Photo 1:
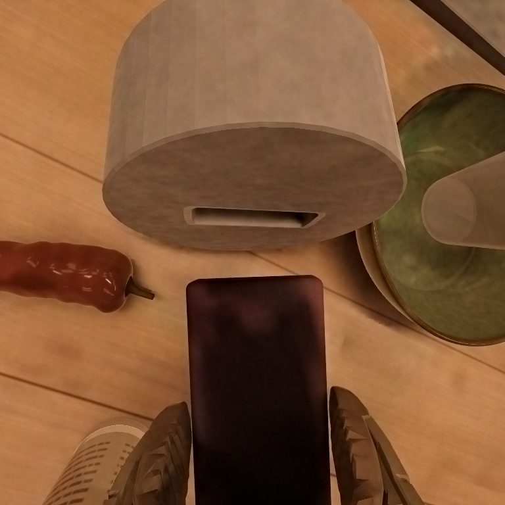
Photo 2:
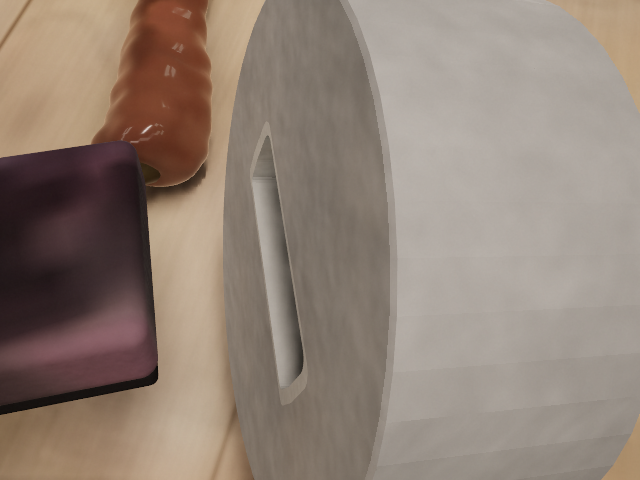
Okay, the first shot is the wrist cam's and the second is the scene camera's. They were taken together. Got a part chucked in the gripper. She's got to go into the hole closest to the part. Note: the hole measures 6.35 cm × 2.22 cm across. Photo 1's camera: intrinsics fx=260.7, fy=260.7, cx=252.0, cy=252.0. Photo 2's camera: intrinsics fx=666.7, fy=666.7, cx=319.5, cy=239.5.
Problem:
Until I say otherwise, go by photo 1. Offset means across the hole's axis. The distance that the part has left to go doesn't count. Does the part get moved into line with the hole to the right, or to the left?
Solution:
right

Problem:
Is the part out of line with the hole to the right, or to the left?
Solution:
left

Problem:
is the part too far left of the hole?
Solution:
yes

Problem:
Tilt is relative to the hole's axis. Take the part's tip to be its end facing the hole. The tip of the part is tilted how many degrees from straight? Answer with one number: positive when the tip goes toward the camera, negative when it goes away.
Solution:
+14°

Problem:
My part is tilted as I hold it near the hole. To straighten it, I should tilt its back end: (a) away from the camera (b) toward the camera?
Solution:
b

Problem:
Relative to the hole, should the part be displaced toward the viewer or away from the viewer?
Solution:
Away from the viewer

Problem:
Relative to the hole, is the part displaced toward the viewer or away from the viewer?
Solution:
Toward the viewer
